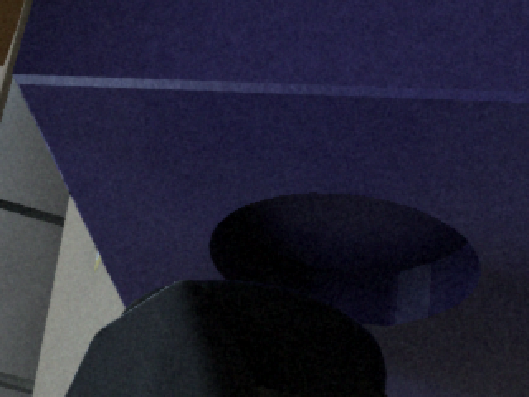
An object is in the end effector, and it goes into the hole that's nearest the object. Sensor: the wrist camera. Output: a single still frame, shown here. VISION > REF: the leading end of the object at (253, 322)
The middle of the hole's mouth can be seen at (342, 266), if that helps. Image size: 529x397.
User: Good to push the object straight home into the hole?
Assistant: Not yet. Shift the object 9 mm to the right and 3 mm further from the camera. Then guide it straight in.
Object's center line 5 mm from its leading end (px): (246, 364)
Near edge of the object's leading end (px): (256, 268)
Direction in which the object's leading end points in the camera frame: [0.16, -0.89, 0.42]
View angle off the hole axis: 62°
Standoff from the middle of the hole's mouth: 10 mm
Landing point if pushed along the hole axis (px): (265, 242)
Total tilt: 1°
